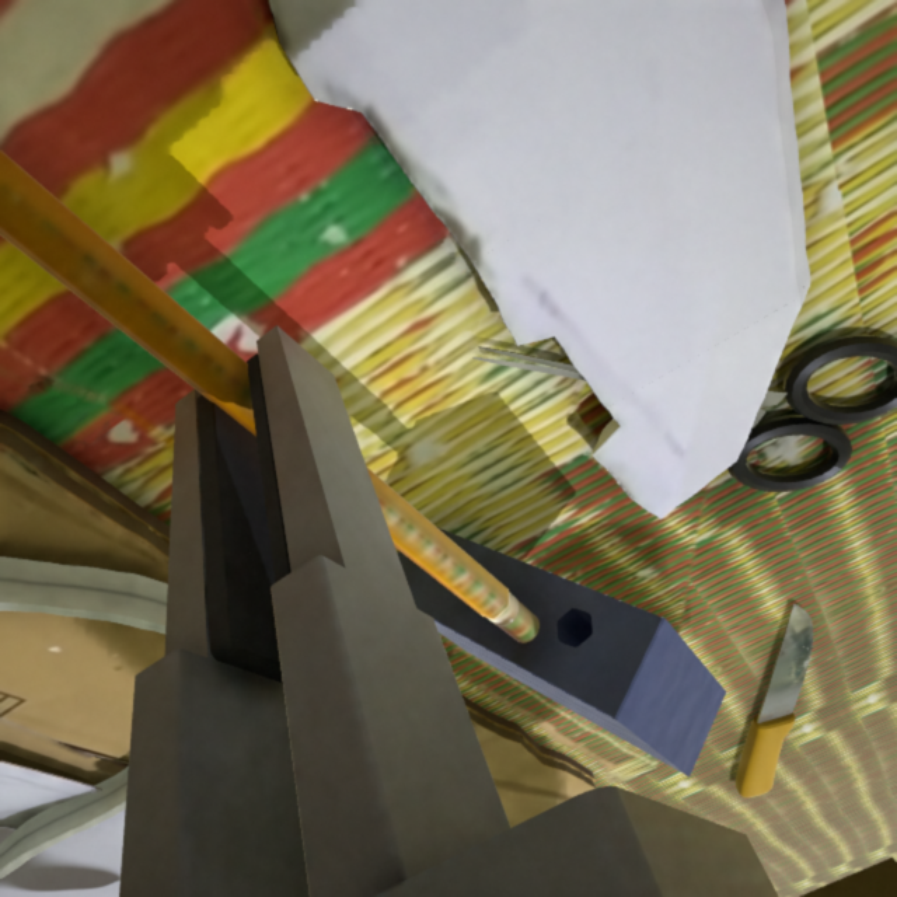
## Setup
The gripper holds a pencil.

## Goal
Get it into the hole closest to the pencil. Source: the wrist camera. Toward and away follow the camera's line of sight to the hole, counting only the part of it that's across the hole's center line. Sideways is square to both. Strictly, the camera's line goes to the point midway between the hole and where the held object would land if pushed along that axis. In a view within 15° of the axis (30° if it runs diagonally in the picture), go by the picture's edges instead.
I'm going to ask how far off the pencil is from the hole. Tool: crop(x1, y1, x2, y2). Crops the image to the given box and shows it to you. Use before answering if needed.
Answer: crop(430, 550, 640, 760)
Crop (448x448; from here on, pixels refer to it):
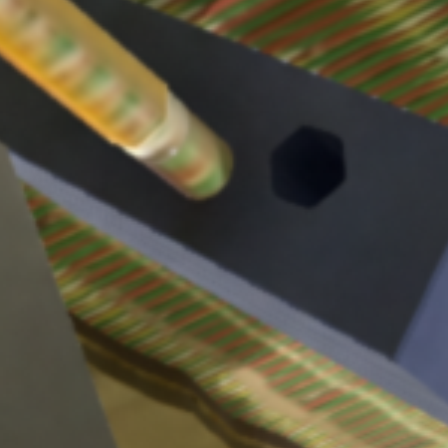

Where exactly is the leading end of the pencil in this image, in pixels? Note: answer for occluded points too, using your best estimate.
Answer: [209, 172]

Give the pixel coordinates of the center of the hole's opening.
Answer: [307, 166]

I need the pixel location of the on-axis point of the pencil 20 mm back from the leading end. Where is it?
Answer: [103, 84]

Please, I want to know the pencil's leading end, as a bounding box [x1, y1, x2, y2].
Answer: [181, 141, 237, 203]

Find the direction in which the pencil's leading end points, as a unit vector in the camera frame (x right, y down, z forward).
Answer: [0.58, 0.57, 0.58]

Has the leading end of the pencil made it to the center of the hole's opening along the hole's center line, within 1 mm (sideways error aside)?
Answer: No

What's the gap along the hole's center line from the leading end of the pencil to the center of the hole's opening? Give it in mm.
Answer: 3.5 mm

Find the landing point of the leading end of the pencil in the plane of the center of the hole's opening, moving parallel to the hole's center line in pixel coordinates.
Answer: [223, 184]

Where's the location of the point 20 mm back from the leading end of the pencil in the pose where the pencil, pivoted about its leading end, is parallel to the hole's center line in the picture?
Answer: [115, 94]

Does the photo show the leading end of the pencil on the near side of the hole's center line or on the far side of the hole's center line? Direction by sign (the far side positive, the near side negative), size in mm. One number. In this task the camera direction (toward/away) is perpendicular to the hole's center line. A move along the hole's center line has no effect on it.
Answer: +6.3

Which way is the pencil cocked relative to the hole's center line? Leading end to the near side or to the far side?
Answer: Near side

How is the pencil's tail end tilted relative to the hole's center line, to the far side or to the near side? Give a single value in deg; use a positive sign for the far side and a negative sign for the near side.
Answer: +5.6
